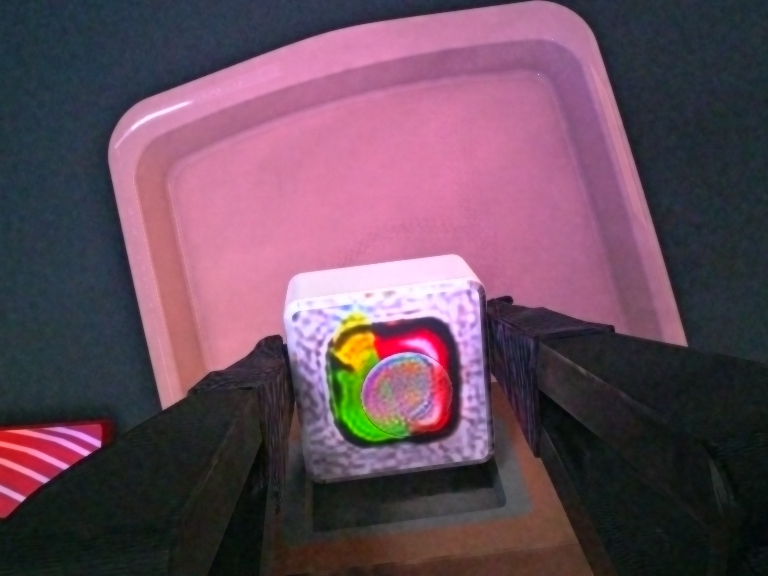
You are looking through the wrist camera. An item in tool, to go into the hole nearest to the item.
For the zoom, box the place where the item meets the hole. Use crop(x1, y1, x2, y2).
crop(190, 206, 560, 576)
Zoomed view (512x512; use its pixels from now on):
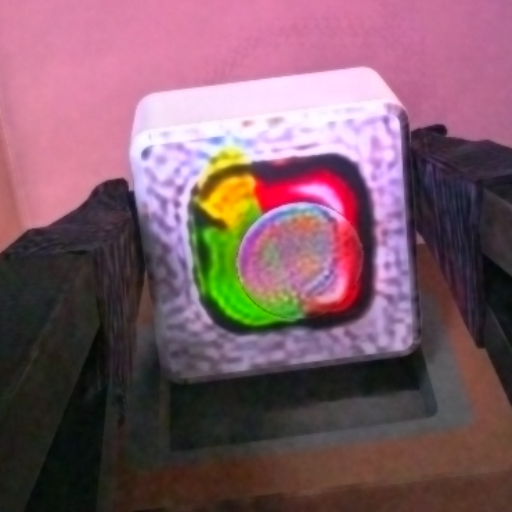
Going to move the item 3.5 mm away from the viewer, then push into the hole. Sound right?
Not yet. That move goes the wrong way. Tilt the item's tail end 16° toward the viewer, pivoting on its leading end. Move the item 3.5 mm toward the viewer. Then push it straight in.
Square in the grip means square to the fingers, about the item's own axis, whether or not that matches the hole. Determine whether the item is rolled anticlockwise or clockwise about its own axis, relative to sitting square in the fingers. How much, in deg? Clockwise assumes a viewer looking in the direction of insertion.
0°
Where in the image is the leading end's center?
(288, 340)
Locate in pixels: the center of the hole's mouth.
(292, 373)
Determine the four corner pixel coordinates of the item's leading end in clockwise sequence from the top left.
(169, 324), (394, 296), (422, 358), (167, 391)
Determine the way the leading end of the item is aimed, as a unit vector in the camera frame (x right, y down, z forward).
[0.10, 0.96, 0.26]
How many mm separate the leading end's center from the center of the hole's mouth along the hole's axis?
3.4 mm
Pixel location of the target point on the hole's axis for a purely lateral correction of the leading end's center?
(290, 356)
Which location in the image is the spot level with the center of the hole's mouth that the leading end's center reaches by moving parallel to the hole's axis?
(290, 357)
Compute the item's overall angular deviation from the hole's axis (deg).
16
